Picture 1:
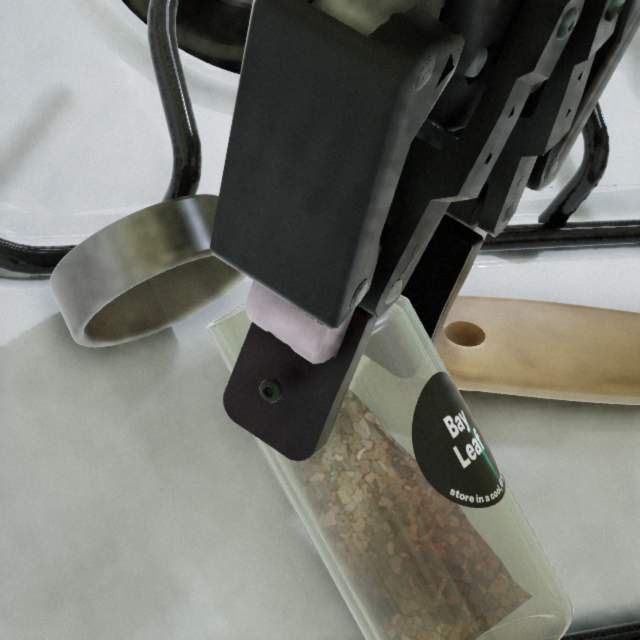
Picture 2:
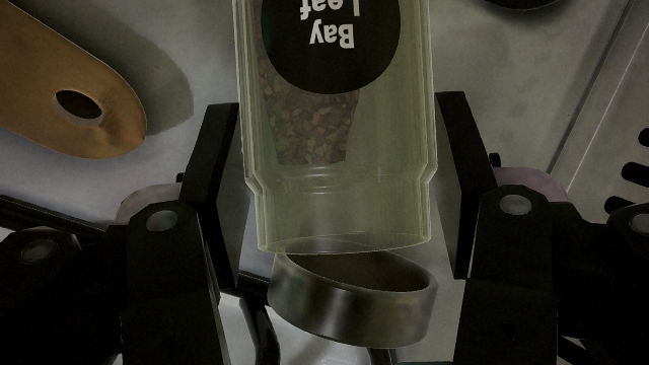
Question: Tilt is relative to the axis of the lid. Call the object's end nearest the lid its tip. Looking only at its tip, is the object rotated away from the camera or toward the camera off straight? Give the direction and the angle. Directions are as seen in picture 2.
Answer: Toward the camera, 7°

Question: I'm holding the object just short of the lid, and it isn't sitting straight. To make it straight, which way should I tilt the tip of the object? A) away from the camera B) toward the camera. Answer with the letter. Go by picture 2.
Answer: A

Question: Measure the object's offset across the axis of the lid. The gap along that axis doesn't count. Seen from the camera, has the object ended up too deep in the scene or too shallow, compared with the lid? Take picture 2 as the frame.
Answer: Too shallow

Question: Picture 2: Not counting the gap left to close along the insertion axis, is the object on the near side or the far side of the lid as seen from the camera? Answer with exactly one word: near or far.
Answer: near

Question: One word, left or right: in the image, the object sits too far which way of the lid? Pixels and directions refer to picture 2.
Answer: left

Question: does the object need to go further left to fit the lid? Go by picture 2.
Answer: no

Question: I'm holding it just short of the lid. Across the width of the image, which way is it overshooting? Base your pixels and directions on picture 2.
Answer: To the left.

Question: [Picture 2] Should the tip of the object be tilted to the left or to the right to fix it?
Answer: The tip should be tilted to the left.
